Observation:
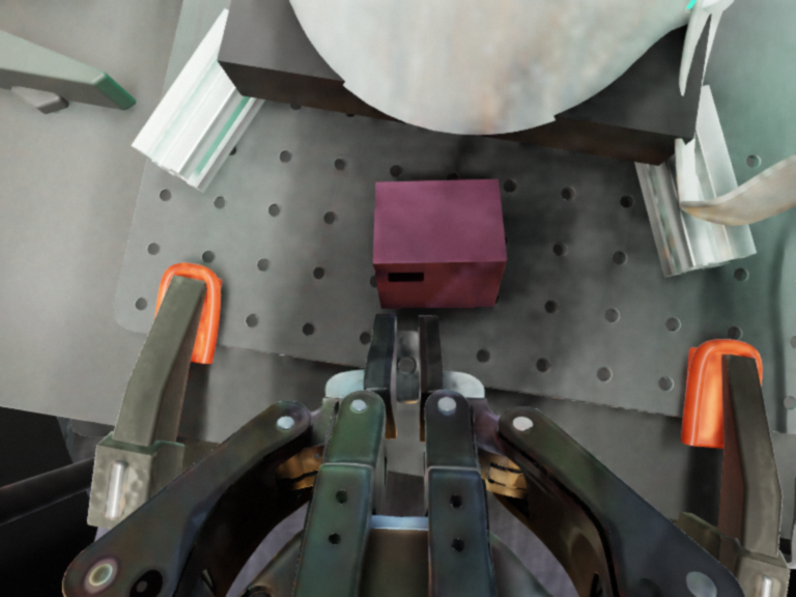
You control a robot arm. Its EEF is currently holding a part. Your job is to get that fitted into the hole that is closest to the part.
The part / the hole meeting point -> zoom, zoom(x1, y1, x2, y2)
zoom(280, 210, 490, 420)
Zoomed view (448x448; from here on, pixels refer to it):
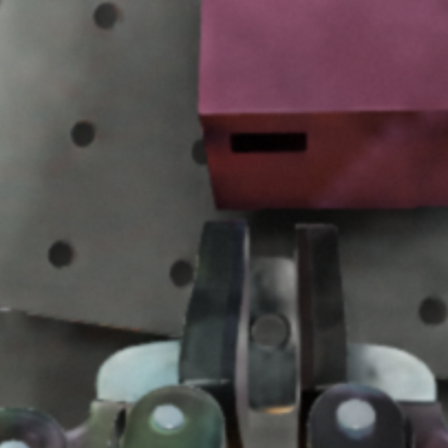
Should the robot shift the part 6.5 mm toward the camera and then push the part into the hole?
No. Tilt the part's back end 8.2° toward the camera, pivoting on its leading end. Then make that move, and push it straight in.
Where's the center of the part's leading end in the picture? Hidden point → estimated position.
[269, 257]
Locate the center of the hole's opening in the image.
[268, 142]
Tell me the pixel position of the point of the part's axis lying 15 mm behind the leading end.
[270, 346]
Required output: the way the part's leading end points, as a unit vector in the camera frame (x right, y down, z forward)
[0.00, -0.94, 0.33]
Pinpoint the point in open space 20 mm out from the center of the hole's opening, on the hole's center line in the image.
[268, 250]
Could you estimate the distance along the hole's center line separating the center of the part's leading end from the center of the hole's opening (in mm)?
18.5 mm
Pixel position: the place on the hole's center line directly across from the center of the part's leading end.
[268, 241]
